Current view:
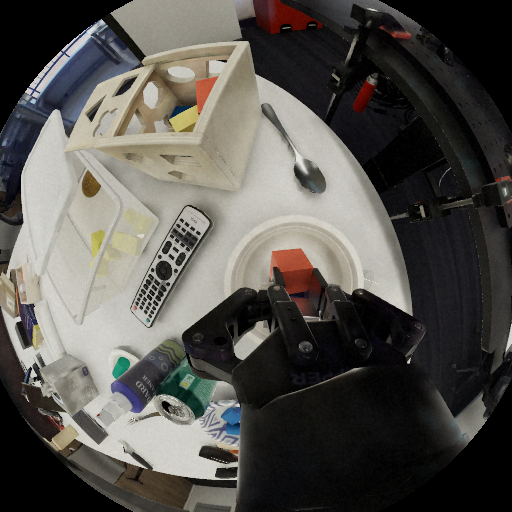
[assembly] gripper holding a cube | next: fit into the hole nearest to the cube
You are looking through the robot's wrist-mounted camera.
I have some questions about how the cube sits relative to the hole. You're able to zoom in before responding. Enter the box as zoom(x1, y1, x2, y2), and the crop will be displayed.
zoom(230, 230, 330, 330)
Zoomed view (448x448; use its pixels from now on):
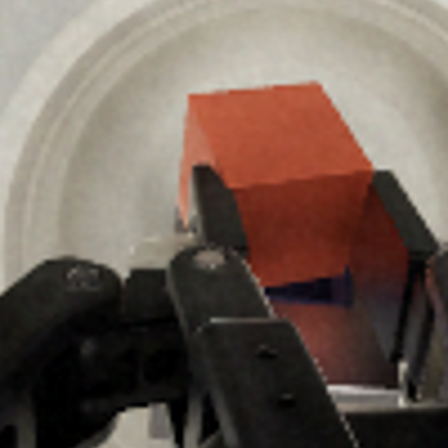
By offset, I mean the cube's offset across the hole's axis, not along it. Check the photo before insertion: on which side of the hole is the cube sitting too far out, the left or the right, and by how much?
The left, 4 mm
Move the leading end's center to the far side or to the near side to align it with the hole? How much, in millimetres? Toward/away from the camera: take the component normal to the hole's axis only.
far side, 3 mm
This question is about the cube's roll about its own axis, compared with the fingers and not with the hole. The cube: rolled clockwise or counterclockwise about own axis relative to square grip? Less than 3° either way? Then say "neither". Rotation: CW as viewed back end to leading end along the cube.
counterclockwise
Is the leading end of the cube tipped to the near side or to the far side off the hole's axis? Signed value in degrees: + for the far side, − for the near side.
2
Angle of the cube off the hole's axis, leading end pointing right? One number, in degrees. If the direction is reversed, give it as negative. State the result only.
-1
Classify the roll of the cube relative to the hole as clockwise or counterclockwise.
counterclockwise
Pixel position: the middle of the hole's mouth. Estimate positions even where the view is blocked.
(275, 247)
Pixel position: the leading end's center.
(258, 236)
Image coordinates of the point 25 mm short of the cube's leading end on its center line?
(274, 145)
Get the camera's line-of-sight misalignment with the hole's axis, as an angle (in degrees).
48°
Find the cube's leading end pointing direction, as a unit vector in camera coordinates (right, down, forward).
[-0.02, 0.81, 0.59]
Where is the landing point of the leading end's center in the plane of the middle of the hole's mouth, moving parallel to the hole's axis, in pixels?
(256, 252)
